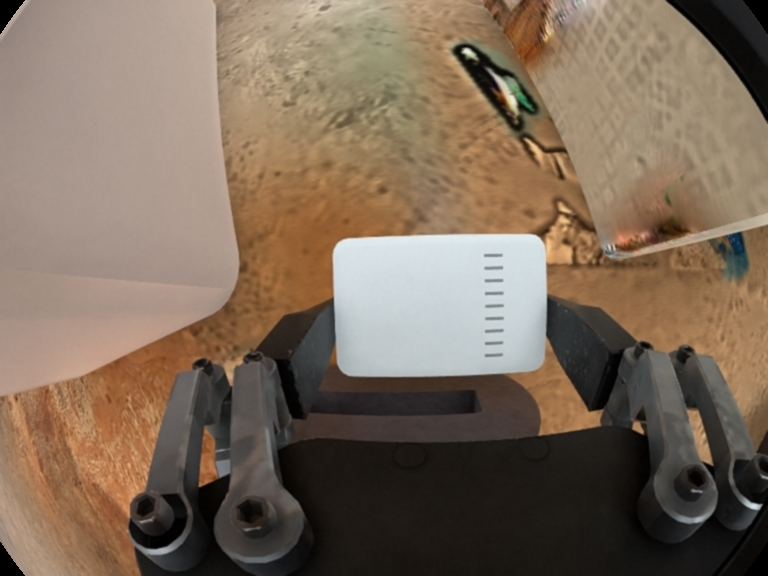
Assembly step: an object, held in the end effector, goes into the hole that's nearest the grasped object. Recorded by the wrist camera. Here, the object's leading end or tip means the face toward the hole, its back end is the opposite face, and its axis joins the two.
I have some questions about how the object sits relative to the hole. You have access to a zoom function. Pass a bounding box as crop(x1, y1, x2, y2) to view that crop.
crop(300, 100, 750, 550)
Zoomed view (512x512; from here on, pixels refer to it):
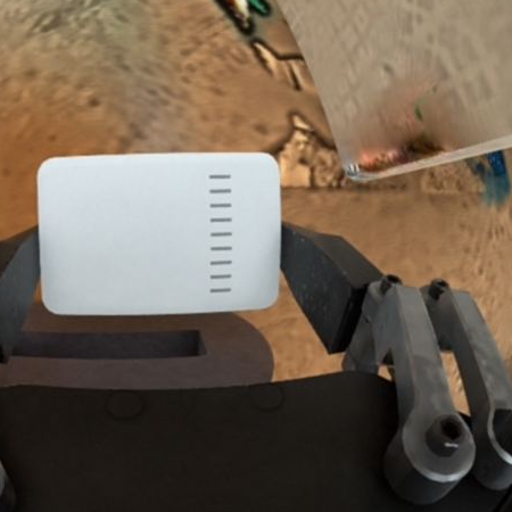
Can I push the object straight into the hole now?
Not yet. Tilt the object's back end 4 deg towards the camera, pivoting on its leading end. Shift the object 23.5 mm left and 8.4 mm away from the camera. Then push it straight in.
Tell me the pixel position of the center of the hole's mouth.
[98, 345]
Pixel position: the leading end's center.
[161, 306]
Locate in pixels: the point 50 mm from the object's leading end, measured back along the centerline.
[158, 162]
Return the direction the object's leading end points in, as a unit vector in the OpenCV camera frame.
[0.03, 1.00, 0.03]
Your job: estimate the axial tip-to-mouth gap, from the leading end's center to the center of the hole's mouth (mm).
18.2 mm
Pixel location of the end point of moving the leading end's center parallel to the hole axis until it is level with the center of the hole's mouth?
[161, 352]
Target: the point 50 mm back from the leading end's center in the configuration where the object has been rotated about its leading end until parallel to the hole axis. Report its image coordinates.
[156, 161]
